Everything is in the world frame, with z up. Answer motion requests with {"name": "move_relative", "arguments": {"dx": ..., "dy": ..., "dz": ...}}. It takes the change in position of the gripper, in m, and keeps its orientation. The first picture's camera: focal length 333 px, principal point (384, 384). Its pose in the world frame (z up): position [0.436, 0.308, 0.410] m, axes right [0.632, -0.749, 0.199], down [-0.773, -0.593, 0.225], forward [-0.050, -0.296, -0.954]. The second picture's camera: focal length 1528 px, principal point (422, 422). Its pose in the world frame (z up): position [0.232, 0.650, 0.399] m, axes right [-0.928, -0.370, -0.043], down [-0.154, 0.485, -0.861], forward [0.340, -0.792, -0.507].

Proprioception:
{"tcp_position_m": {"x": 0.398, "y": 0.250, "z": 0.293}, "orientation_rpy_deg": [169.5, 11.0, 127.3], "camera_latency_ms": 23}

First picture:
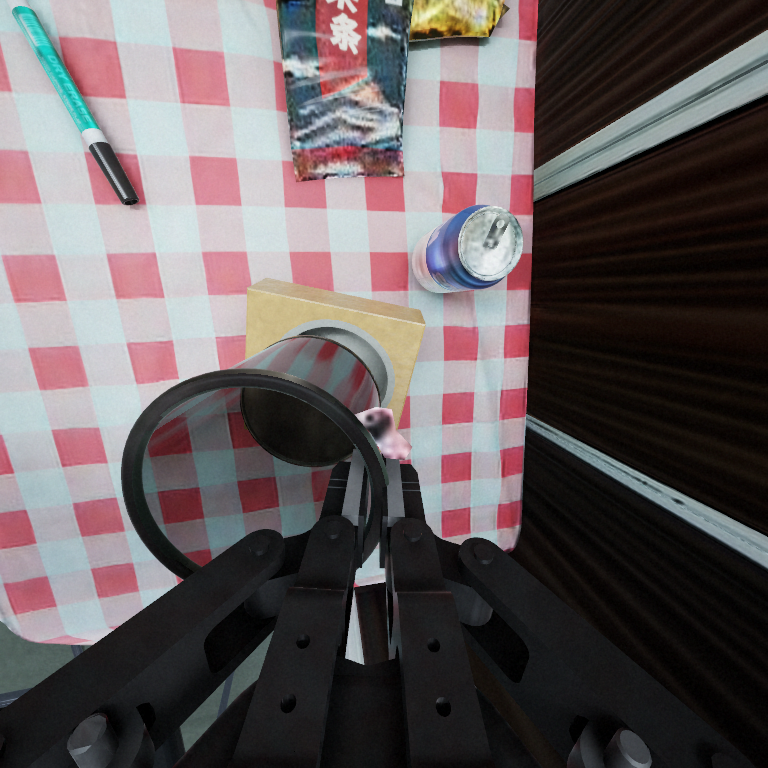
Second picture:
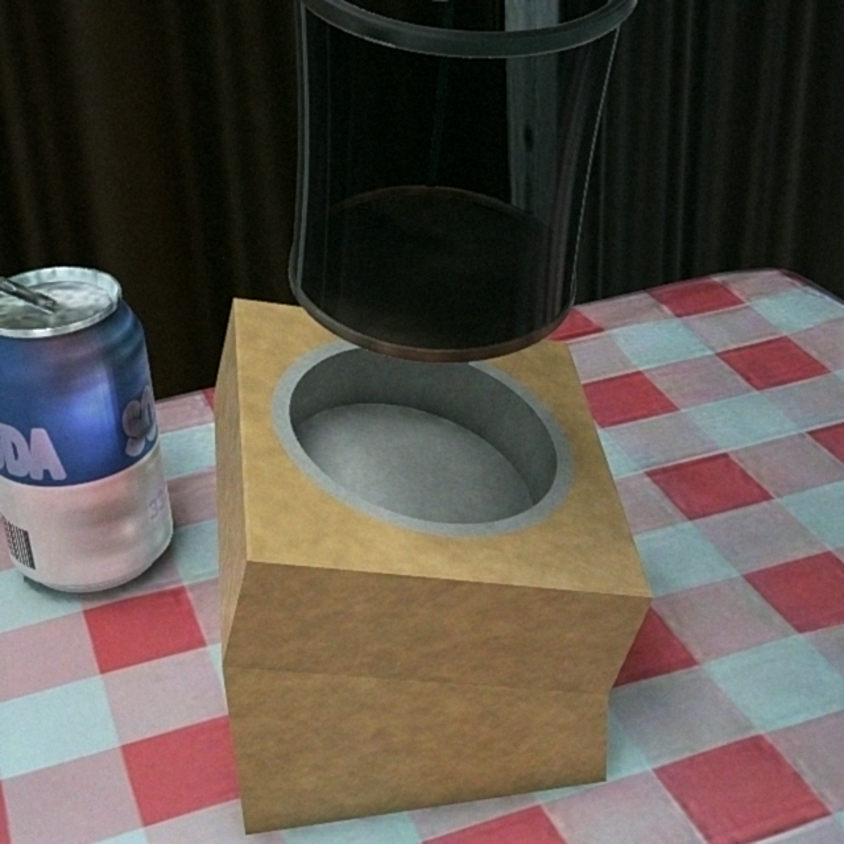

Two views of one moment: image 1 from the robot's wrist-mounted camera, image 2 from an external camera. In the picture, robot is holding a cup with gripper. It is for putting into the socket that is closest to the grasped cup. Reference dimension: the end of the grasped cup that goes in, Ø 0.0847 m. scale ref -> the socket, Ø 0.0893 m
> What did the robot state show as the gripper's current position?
{"x": 0.398, "y": 0.250, "z": 0.293}
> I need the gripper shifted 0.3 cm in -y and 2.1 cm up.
{"name": "move_relative", "arguments": {"dx": 0.000, "dy": -0.003, "dz": 0.021}}
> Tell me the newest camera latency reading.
23 ms
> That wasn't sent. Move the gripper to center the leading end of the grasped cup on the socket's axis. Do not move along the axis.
{"name": "move_relative", "arguments": {"dx": -0.009, "dy": -0.012, "dz": -0.003}}
